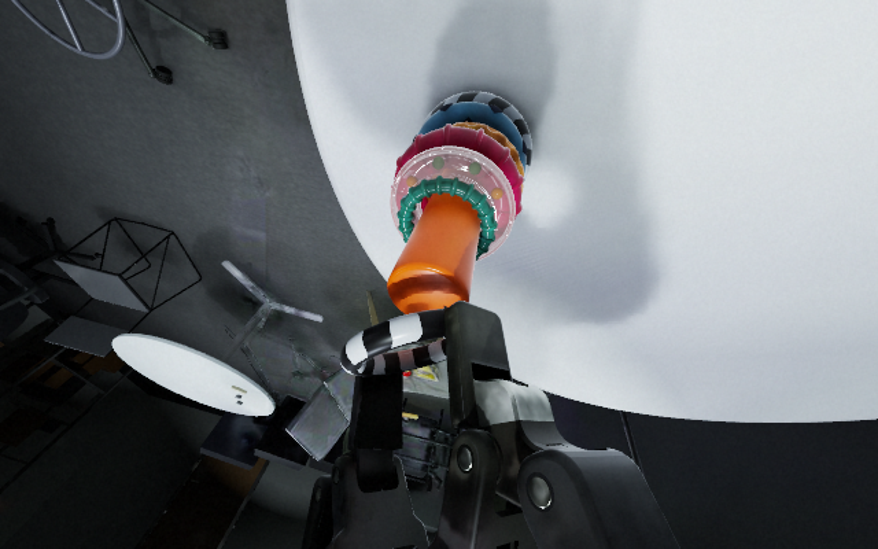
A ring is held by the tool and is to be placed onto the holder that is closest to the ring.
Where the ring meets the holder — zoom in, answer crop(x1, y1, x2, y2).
crop(320, 240, 520, 440)
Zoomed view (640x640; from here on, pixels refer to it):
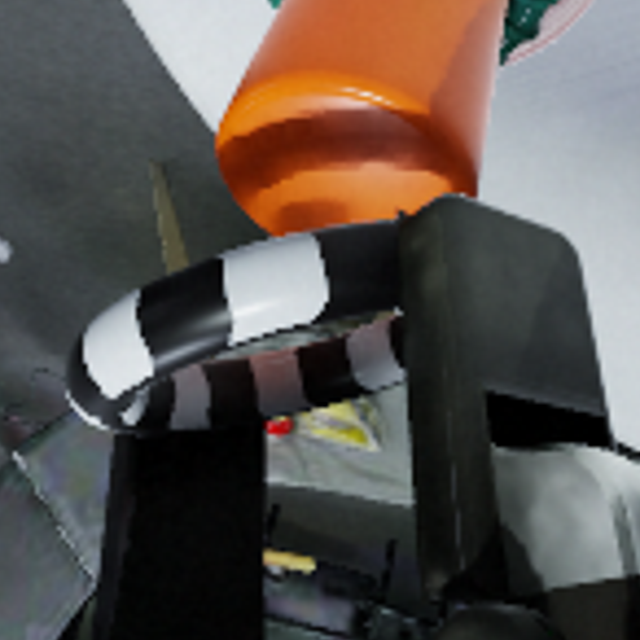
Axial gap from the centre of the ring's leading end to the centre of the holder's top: 20.4 mm
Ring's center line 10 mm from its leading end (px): [318, 372]
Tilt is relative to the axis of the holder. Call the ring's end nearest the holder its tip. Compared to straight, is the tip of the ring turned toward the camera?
Yes
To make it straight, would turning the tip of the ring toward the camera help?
No
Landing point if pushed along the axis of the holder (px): [338, 187]
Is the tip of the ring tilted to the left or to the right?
The tip is tilted to the left.
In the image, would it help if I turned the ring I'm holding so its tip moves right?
Yes
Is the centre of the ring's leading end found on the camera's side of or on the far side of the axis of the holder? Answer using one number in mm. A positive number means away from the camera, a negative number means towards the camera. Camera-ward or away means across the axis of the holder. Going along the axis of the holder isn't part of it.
-0.1
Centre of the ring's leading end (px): [302, 297]
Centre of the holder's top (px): [339, 187]
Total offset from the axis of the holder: 0.2 mm
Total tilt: 33.3°
